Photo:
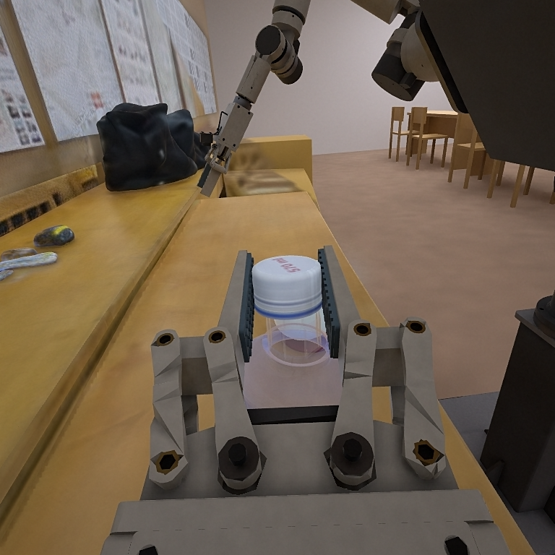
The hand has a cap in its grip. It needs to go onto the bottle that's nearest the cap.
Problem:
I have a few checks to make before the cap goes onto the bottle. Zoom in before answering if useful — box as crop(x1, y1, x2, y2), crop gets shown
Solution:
crop(220, 220, 340, 340)
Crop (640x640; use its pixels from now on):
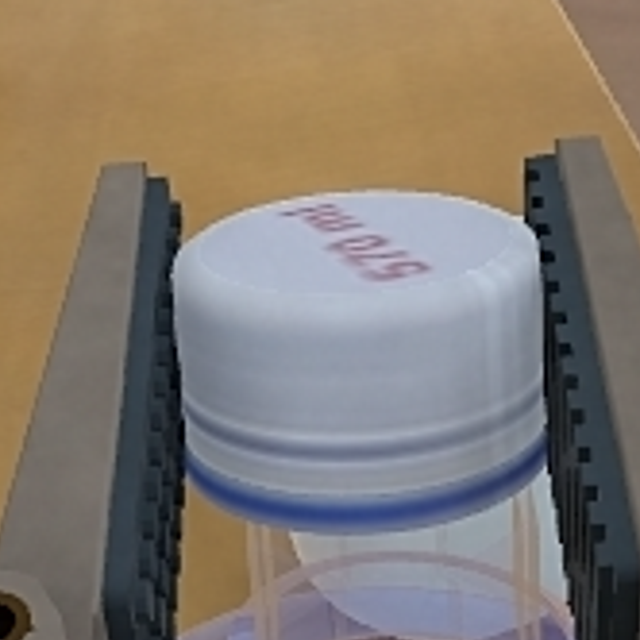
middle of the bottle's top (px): (388, 501)
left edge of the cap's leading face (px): (185, 463)
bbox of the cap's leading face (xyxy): [185, 382, 549, 537]
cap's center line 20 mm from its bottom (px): (354, 249)
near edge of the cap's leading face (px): (371, 537)
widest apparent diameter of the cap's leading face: 364 px
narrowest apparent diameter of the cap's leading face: 154 px
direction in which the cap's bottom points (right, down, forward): [0.07, 0.94, 0.35]
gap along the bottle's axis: 3.7 mm
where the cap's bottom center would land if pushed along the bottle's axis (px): (369, 486)
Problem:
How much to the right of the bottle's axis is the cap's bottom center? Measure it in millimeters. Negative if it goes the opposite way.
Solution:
-1.7
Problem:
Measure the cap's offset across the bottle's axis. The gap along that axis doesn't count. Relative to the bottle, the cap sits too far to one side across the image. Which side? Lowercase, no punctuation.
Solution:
left
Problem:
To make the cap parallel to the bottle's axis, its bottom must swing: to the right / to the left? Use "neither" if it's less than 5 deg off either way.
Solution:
neither
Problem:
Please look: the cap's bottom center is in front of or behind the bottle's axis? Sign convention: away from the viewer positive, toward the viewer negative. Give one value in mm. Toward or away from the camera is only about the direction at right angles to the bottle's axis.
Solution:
2.9
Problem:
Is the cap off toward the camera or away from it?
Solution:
away
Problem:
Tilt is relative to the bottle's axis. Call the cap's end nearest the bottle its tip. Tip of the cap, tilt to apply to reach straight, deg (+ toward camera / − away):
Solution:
-6.6°
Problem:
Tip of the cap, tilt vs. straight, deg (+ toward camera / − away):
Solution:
6.6°
